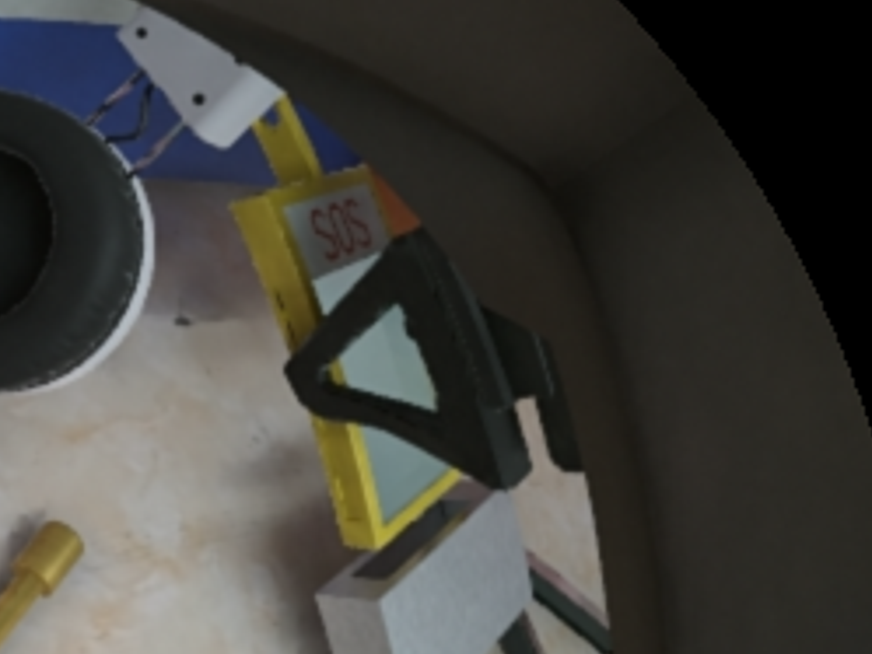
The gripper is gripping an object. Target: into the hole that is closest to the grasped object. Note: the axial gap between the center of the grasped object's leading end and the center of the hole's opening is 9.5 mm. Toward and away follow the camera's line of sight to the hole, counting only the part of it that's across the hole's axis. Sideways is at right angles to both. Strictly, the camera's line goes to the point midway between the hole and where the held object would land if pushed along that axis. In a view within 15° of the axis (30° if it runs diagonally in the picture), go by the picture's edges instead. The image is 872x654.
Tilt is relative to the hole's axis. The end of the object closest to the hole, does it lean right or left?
It leans left.
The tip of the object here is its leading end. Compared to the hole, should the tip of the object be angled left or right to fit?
Right.
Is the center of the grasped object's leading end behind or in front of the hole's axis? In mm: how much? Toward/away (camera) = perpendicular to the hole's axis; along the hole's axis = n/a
Can't tell exactly from this view: somewhere between 9.0 mm in front and 7.0 mm behind. I'd look again from closer, or from another side.
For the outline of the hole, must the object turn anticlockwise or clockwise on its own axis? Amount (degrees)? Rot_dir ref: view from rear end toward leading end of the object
Clockwise, 1°
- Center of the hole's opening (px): [415, 536]
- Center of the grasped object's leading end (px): [406, 509]
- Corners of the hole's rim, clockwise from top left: [348, 577], [439, 499], [474, 500], [386, 580]
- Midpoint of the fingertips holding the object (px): [350, 335]
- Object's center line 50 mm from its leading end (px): [373, 376]
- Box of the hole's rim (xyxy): [348, 499, 474, 580]
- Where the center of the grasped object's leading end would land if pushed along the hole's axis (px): [413, 533]
